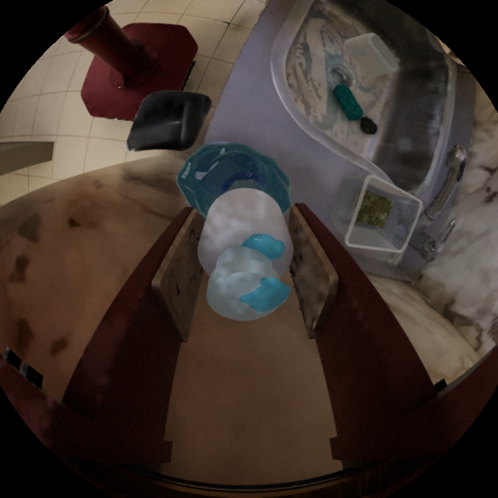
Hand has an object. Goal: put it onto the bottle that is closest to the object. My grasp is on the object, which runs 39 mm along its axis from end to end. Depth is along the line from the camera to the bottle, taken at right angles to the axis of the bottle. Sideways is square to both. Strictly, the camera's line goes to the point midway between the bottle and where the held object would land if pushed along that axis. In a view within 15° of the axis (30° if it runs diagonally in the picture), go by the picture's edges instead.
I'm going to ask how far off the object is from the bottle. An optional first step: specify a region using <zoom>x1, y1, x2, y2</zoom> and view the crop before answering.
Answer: <zoom>120, 100, 320, 300</zoom>
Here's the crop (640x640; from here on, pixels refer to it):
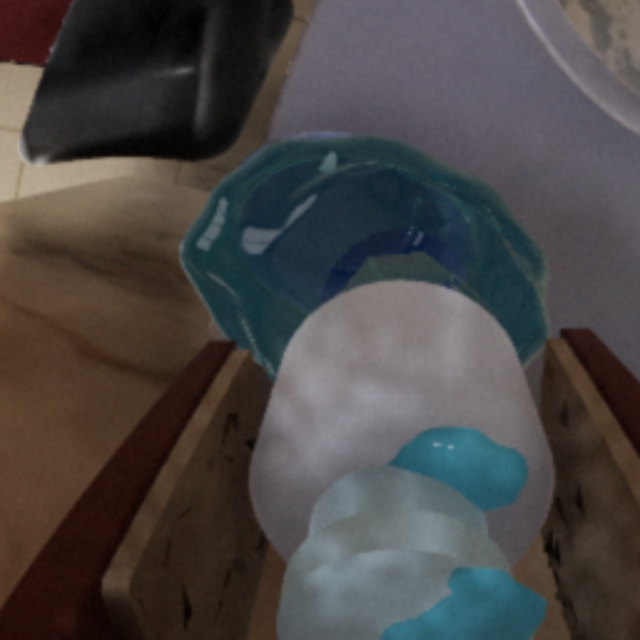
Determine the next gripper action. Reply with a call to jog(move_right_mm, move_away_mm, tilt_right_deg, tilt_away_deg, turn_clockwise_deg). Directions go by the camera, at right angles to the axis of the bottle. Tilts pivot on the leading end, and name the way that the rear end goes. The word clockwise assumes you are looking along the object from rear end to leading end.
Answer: jog(5.9, 3.3, 12, -2, 0)
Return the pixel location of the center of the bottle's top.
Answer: (424, 351)
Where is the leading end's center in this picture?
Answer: (400, 397)
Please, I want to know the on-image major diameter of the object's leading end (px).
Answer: 245 px
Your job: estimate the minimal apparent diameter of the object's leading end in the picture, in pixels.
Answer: 212 px
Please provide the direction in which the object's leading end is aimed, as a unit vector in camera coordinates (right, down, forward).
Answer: [-0.03, -0.60, 0.80]
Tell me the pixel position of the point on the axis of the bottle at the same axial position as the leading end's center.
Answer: (453, 394)
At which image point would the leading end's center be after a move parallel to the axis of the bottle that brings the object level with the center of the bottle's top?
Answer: (380, 353)
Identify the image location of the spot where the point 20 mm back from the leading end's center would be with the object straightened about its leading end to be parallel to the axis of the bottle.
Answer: (436, 474)
